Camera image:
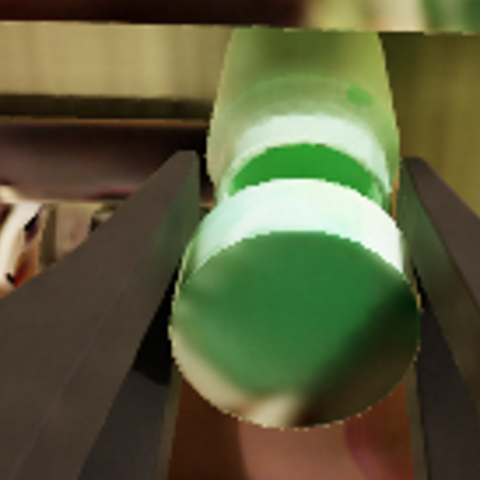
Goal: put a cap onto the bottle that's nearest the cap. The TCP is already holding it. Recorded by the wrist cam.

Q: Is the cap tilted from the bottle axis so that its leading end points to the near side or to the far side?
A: far side
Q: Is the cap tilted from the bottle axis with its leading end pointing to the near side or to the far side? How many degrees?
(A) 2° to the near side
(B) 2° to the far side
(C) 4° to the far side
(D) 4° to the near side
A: C
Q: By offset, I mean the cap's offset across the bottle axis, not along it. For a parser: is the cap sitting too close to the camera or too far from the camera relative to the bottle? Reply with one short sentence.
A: It is too far from the camera.
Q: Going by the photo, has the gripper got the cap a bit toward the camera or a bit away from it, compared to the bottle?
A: A bit away from the camera, 2 mm.
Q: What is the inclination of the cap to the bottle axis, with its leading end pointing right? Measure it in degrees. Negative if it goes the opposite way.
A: 0
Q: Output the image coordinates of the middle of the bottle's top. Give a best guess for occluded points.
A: [302, 212]
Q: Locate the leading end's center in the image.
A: [297, 275]
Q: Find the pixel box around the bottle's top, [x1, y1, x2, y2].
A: [213, 137, 391, 281]
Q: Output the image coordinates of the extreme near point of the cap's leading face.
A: [298, 176]
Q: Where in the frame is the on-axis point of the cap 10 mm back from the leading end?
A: [296, 330]
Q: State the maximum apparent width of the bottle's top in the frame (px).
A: 179 px
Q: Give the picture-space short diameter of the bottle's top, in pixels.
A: 143 px
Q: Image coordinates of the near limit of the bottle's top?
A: [304, 136]
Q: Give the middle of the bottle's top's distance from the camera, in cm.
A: 11.4 cm
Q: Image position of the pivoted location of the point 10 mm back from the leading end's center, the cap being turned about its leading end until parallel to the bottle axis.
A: [295, 335]
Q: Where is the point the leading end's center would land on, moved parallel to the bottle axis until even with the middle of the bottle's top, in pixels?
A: [298, 224]
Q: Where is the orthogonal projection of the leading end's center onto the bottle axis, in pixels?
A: [301, 263]
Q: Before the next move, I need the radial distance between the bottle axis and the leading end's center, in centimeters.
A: 0.2 cm
